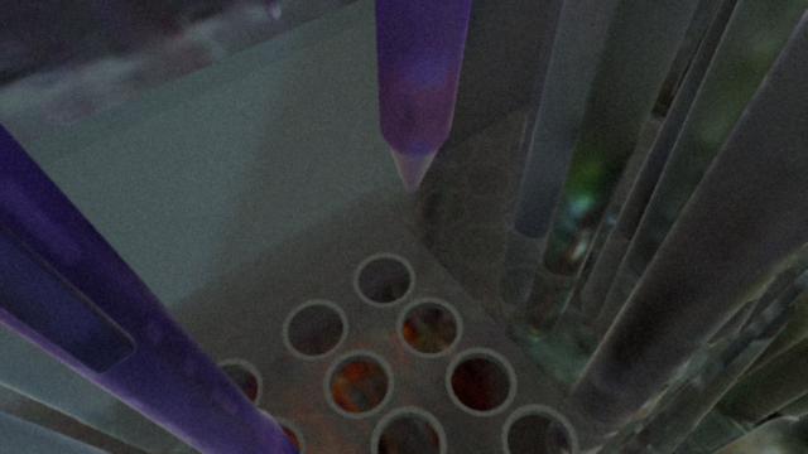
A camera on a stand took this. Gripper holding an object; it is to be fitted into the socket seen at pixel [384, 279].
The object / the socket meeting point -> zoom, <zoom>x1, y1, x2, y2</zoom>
<zoom>220, 30, 580, 390</zoom>
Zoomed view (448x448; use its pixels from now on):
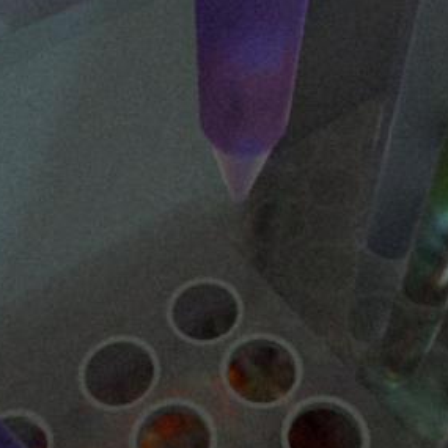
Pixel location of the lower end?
(238, 200)
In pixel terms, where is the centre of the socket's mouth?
(205, 310)
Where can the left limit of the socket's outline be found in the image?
(172, 312)
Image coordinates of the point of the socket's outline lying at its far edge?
(203, 282)
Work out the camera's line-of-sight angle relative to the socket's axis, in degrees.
31 deg
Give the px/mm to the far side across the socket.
4.9
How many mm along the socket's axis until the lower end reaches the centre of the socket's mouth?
30.9 mm
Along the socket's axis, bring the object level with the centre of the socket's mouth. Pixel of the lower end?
(240, 314)
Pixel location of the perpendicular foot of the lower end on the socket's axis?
(192, 196)
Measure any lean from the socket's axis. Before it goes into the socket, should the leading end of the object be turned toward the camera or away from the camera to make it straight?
toward
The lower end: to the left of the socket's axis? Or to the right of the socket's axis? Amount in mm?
Right, 6.2 mm
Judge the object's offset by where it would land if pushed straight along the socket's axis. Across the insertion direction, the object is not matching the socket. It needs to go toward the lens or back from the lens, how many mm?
Back from the lens, 1.3 mm.
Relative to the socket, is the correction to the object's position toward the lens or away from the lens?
Away from the lens
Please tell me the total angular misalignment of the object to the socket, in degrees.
4 deg
